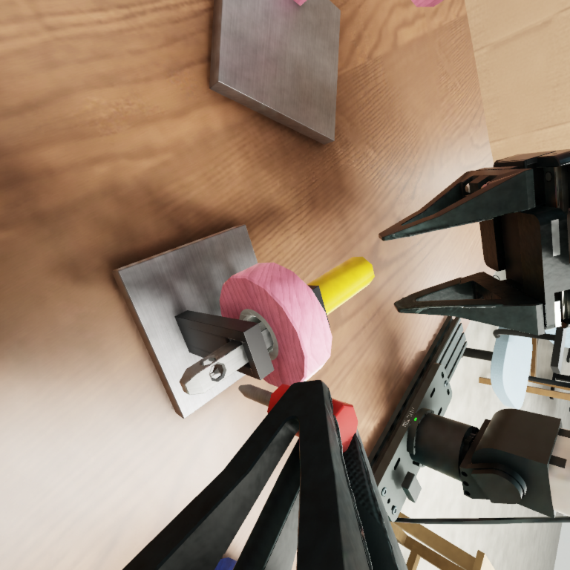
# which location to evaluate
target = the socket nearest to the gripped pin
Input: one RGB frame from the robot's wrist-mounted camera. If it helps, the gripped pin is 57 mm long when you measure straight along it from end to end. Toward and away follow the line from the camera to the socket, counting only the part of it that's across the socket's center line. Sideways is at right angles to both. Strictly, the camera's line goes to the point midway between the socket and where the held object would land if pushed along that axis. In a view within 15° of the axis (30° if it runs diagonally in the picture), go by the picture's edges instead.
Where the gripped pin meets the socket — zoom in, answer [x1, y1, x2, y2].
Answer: [190, 330, 290, 430]
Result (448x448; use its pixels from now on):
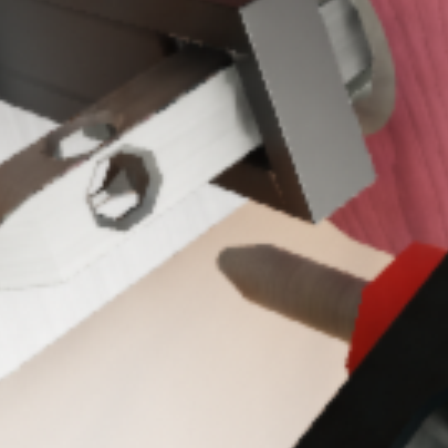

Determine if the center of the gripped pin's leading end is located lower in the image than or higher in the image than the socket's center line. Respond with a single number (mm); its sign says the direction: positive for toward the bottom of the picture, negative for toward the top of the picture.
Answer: 2

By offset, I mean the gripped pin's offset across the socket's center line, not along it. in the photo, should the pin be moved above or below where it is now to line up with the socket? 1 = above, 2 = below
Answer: 1

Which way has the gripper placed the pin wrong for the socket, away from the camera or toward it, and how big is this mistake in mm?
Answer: Away from the camera, 2 mm.

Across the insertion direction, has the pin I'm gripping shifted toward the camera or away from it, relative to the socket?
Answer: It has shifted away from the camera.

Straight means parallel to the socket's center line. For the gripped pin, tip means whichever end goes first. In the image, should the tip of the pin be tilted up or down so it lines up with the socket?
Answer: up

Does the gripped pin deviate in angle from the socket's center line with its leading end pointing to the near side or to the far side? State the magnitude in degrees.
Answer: Near side, 1 deg
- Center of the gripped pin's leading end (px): [225, 259]
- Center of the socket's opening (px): [124, 187]
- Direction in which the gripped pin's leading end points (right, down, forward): [-0.68, 0.00, 0.73]

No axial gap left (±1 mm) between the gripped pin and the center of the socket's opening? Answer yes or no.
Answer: No
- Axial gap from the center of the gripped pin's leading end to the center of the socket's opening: 19 mm
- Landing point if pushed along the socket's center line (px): [127, 214]
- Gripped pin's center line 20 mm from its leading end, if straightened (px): [351, 316]
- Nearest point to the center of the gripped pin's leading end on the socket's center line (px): [222, 229]
